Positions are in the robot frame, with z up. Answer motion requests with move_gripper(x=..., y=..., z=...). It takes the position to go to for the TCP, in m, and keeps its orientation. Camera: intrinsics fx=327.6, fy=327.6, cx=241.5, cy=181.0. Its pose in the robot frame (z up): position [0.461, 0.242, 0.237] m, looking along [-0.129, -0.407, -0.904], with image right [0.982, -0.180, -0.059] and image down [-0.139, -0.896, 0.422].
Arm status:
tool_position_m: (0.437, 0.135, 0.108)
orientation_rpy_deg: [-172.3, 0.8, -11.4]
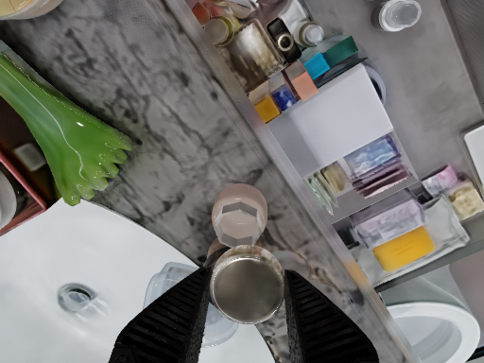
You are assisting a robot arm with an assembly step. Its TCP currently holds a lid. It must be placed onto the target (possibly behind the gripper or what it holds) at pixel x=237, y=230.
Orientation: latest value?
[-172.3, 0.8, -11.4]
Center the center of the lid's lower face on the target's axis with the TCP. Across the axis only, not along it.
move_gripper(x=0.429, y=0.137, z=0.108)
